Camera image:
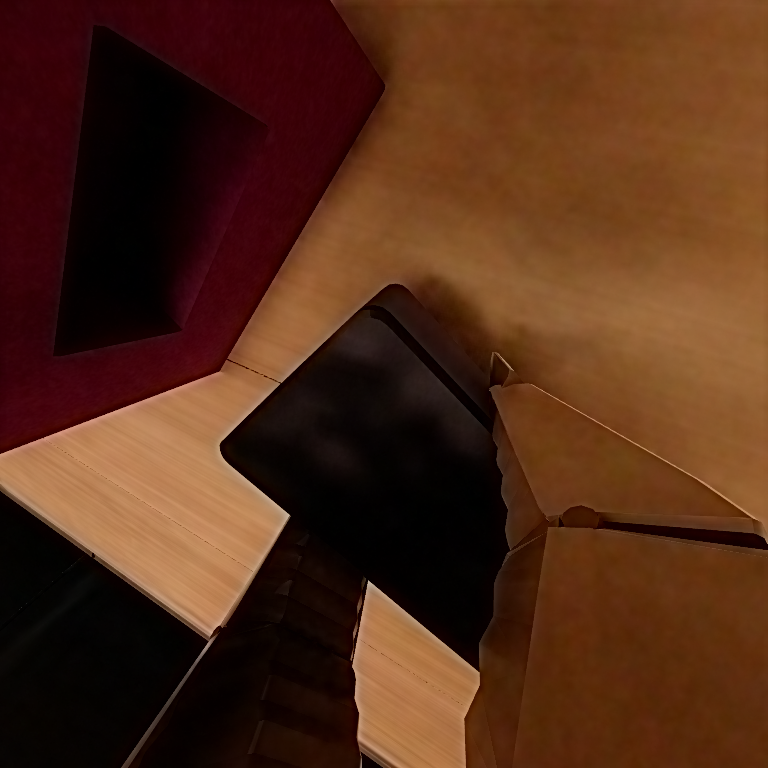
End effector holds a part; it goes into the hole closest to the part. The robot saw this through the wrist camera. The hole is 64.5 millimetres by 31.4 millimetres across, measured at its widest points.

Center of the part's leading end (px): [300, 365]
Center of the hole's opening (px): [158, 246]
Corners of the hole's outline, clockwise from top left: [94, 19], [271, 126], [182, 331], [52, 357]
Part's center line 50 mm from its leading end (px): [431, 491]
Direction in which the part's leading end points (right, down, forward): [-0.68, -0.70, -0.23]
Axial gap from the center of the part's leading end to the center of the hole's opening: 39 mm
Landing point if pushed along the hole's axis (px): [187, 246]

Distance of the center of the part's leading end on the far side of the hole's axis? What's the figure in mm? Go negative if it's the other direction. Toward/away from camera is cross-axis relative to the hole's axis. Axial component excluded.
5

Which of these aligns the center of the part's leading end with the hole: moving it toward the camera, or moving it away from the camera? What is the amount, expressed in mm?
Toward, 5 mm

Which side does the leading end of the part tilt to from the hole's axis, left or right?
Left

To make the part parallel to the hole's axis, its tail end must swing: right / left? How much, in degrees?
Left, 3 degrees

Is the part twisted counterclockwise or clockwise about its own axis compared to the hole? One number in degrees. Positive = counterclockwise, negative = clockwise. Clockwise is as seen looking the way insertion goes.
-1

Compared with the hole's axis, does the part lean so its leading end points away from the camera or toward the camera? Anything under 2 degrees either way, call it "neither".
Toward
